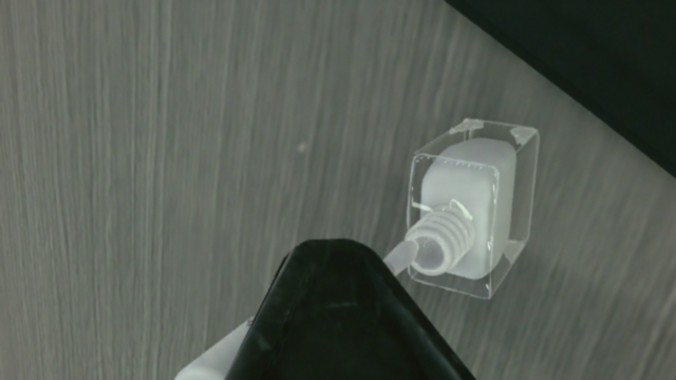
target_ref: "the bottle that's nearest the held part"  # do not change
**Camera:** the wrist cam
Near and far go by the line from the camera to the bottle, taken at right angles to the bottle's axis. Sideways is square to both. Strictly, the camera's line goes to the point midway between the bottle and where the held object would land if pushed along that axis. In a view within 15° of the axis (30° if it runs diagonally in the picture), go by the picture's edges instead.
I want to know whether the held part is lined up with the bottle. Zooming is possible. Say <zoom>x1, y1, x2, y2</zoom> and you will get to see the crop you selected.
<zoom>370, 160, 490, 280</zoom>
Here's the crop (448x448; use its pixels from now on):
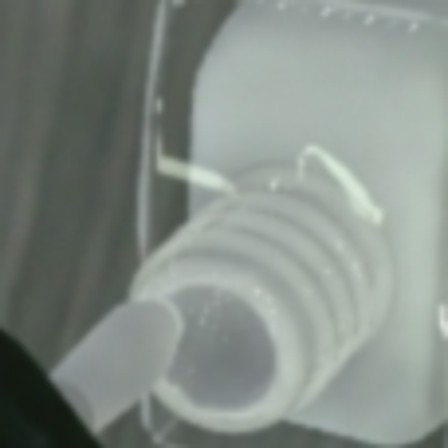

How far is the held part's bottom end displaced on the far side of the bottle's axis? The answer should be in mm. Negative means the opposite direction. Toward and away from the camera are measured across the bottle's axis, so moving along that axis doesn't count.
-4.3

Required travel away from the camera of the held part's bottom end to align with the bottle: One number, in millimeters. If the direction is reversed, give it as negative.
4.3

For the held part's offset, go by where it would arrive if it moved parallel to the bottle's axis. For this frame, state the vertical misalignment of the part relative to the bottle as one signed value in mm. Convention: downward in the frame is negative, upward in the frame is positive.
+2.8 mm

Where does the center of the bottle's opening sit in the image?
(210, 349)

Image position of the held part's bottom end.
(165, 319)

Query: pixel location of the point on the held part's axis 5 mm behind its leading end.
(122, 359)

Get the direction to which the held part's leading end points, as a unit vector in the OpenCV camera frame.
[0.52, -0.32, 0.79]

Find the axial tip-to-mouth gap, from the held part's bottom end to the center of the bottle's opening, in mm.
7.0

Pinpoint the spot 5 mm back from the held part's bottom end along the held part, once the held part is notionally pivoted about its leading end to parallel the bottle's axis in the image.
(122, 361)

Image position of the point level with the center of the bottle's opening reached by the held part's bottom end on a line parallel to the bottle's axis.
(220, 266)

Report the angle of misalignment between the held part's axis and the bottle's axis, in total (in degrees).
1
